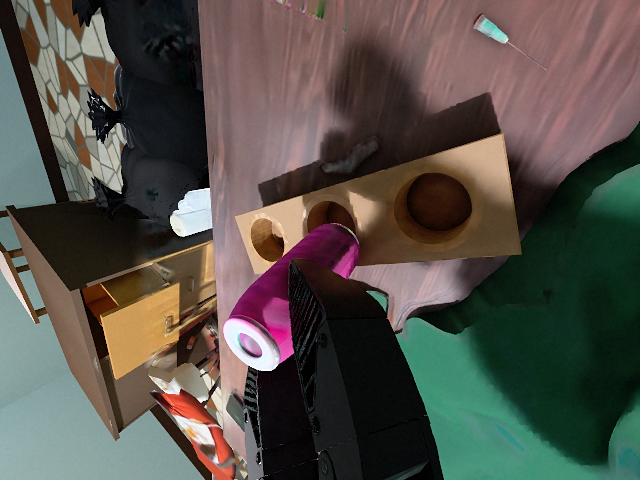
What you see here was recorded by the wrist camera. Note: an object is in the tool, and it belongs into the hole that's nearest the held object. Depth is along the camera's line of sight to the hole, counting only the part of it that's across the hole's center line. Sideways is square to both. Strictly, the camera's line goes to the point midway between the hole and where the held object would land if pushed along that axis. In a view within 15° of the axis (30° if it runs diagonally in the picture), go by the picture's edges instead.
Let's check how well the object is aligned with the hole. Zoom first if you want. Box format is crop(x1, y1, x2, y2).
crop(170, 130, 440, 400)
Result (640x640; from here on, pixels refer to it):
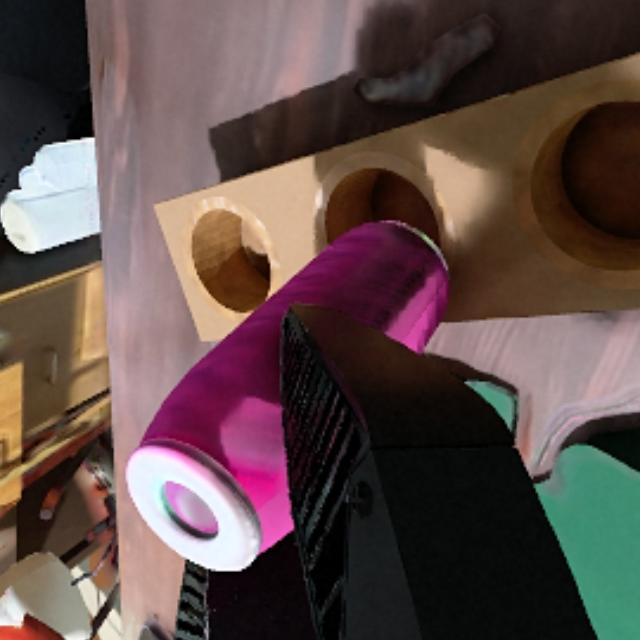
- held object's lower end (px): (395, 272)
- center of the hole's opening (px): (379, 234)
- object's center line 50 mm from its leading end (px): (323, 356)
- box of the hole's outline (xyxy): [325, 167, 439, 296]
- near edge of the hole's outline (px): (429, 203)
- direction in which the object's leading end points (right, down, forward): [0.43, -0.42, 0.80]
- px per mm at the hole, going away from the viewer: 2.5
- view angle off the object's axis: 35°
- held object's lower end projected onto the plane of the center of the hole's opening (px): (400, 269)
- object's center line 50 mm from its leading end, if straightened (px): (301, 334)
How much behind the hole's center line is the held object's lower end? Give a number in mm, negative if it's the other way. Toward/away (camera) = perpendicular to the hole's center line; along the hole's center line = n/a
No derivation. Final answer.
-0.3
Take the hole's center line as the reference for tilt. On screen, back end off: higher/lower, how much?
Lower, 9°
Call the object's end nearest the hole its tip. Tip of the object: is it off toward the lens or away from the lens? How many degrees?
Away from the lens, 3°
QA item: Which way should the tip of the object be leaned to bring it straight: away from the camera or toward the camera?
The tip should be leaned 3° toward the camera.
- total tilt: 9°
